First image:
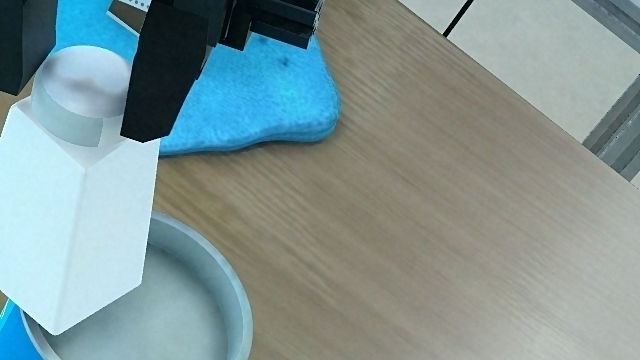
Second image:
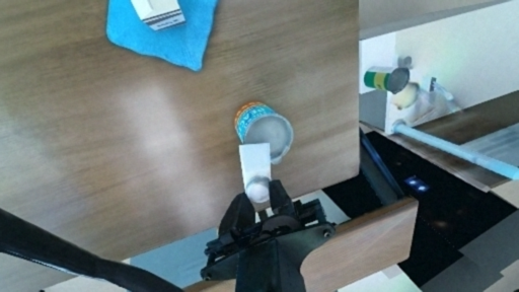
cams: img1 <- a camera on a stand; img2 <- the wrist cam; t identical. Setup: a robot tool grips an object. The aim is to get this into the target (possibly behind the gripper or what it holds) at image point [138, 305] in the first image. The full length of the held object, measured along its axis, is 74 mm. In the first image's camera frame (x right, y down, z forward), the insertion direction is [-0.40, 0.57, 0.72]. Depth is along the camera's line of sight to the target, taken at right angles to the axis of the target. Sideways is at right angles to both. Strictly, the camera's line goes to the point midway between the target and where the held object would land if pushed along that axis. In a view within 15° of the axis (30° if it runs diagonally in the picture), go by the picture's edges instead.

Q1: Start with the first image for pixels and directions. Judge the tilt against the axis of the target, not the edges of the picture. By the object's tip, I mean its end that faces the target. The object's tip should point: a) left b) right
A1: a

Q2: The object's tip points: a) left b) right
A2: b

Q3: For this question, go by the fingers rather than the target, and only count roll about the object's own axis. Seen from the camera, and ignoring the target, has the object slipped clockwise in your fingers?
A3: Yes

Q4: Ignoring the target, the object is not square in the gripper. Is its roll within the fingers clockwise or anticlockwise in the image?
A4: Clockwise

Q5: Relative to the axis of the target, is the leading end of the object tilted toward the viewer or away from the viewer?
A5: toward
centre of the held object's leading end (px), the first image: (50, 269)
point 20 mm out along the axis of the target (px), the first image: (163, 265)
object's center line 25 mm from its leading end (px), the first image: (65, 207)
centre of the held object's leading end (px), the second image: (254, 155)
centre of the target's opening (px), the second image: (268, 139)
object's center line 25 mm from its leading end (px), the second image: (256, 165)
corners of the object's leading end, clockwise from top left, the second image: (238, 144), (269, 142), (269, 165), (241, 167)
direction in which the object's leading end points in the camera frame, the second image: [-0.09, -0.44, 0.90]
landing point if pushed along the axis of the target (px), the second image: (253, 153)
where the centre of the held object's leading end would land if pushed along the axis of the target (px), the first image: (44, 279)
